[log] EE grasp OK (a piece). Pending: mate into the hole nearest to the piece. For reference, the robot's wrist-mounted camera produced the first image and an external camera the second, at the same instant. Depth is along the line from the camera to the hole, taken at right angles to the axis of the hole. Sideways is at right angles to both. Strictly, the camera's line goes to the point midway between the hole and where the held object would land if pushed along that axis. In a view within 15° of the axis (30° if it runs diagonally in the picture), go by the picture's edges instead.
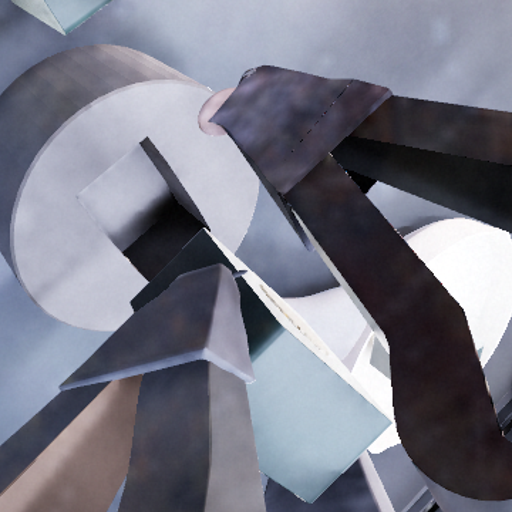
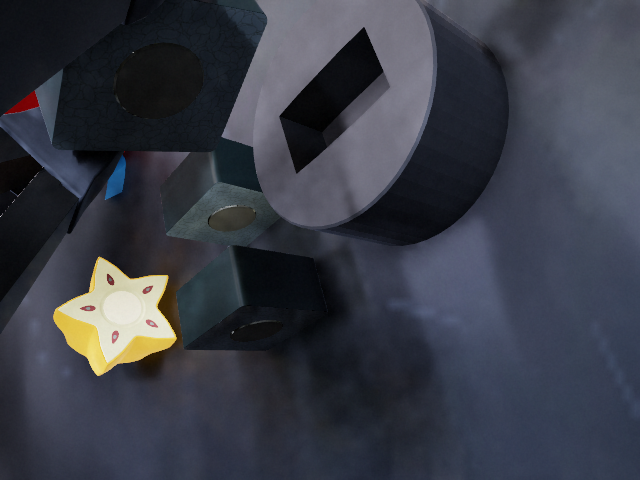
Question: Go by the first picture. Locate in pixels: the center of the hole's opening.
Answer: (149, 215)

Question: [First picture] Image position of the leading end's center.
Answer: (220, 308)

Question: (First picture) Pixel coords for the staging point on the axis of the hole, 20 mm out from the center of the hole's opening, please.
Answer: (189, 252)

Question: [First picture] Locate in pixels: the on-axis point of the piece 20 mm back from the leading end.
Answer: (258, 363)

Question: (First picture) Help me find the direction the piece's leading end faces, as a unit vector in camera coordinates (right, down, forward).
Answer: [-0.35, -0.36, 0.86]

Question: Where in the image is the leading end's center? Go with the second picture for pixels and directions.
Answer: (223, 61)

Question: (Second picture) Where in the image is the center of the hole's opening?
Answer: (329, 103)

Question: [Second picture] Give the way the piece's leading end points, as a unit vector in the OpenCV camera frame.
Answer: [0.79, -0.08, 0.61]

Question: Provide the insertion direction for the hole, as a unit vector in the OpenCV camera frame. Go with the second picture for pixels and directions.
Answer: [0.72, 0.14, 0.68]

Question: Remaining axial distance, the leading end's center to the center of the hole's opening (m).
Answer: 0.0372 m

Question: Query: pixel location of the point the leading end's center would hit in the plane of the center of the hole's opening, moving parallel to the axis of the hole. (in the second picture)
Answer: (337, 109)

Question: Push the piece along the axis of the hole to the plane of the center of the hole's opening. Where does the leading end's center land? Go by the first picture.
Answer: (140, 229)

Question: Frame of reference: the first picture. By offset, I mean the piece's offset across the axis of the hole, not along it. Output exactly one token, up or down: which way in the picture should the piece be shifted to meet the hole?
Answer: up

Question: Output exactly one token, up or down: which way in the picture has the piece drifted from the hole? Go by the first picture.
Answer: down

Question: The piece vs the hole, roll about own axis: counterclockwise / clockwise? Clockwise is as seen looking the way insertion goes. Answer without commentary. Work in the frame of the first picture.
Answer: Counterclockwise

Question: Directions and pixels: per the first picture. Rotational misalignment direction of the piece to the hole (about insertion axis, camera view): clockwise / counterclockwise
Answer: counterclockwise

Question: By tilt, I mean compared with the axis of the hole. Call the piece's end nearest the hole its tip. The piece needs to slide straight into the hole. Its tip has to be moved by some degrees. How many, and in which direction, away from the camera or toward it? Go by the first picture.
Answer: 12 degrees, toward the camera.

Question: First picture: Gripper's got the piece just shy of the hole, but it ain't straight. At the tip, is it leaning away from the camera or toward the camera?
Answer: Away

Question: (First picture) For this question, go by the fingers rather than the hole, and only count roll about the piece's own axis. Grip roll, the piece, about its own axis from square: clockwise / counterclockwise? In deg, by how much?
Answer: Counterclockwise, 8°

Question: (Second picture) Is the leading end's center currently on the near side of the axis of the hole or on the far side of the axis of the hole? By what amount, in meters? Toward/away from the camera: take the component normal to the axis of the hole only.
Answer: Near side, 0.0043 m

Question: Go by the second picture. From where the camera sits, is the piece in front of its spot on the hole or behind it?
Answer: in front
